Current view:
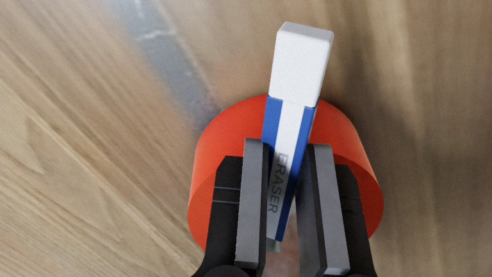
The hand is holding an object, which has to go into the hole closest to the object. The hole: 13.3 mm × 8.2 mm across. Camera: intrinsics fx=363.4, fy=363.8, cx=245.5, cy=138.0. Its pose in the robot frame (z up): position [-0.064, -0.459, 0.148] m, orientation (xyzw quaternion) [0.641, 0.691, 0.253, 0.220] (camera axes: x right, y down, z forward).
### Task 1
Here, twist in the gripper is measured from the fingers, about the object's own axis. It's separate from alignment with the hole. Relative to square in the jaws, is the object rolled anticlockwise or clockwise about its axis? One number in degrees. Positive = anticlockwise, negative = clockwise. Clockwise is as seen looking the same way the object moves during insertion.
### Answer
-18
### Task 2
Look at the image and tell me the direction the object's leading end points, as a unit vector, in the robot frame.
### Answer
[1.00, 0.01, -0.04]
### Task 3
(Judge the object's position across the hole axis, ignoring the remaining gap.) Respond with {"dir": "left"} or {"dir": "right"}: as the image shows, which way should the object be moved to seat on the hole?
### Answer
{"dir": "left"}
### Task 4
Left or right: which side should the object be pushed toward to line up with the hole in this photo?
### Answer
left
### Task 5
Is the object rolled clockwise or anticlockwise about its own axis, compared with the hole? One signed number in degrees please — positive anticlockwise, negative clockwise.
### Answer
-21
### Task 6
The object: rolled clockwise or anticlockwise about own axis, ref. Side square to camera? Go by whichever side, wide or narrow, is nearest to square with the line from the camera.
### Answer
Clockwise
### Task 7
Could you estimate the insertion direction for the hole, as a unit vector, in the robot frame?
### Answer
[1.00, 0.00, 0.00]
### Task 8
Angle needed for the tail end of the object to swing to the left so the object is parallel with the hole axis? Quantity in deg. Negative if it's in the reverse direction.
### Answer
0
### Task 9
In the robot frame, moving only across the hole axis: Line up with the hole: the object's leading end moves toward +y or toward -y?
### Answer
-y
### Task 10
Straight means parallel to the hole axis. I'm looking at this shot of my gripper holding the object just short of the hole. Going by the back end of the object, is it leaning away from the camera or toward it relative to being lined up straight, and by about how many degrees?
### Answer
Toward the camera, 2°
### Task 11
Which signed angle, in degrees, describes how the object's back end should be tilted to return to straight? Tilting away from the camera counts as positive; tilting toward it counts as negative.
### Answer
+2°
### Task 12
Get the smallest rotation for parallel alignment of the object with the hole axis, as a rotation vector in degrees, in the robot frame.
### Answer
[0, -2, 0]
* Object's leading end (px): [267, 228]
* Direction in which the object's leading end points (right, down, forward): [-0.07, 0.75, 0.66]
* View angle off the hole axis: 36°
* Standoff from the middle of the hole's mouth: 7.8 mm
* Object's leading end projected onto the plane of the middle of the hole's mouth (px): [265, 242]
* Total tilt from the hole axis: 2°
